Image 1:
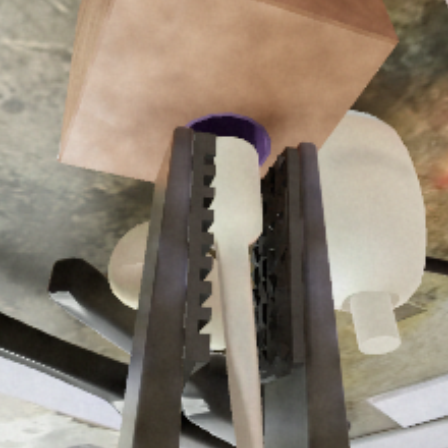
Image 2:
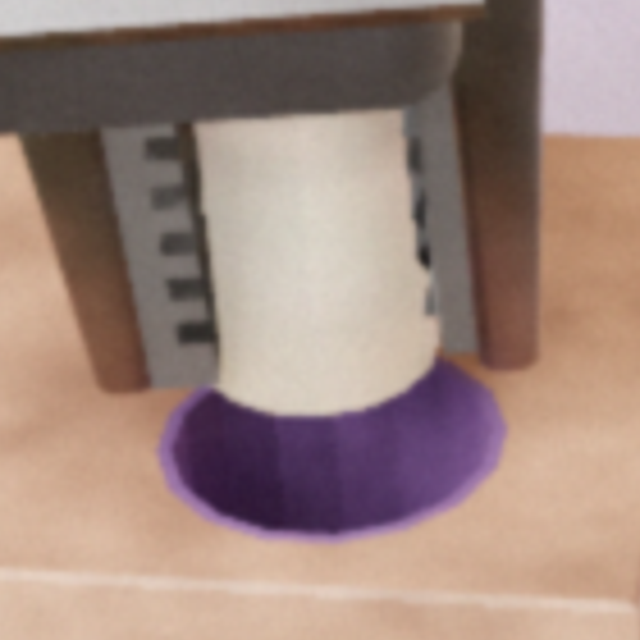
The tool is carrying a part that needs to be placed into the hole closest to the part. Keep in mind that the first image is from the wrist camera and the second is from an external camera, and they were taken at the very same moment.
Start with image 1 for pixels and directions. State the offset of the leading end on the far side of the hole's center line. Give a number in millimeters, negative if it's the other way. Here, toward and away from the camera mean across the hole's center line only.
-1.9
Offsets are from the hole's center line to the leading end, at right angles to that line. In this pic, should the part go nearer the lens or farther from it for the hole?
Farther
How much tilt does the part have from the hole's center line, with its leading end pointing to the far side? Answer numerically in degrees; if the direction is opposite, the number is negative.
0.7
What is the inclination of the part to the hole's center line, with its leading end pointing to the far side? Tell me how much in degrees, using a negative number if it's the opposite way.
0.7
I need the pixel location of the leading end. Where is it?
[223, 161]
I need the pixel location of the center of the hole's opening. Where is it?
[221, 149]
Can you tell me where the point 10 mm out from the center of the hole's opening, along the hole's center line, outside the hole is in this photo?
[224, 185]
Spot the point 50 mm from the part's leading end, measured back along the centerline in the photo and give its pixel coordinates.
[245, 404]
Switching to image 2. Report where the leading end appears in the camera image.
[318, 350]
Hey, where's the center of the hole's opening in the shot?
[331, 439]
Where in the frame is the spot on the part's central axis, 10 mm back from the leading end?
[306, 208]
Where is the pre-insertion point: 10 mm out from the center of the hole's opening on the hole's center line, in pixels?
[319, 300]
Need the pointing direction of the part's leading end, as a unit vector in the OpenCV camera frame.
[0.08, 0.82, 0.57]
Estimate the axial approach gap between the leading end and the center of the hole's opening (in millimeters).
5.2 mm
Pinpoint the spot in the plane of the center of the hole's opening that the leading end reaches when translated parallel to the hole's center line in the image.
[325, 421]
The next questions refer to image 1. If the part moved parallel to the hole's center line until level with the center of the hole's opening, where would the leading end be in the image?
[221, 142]
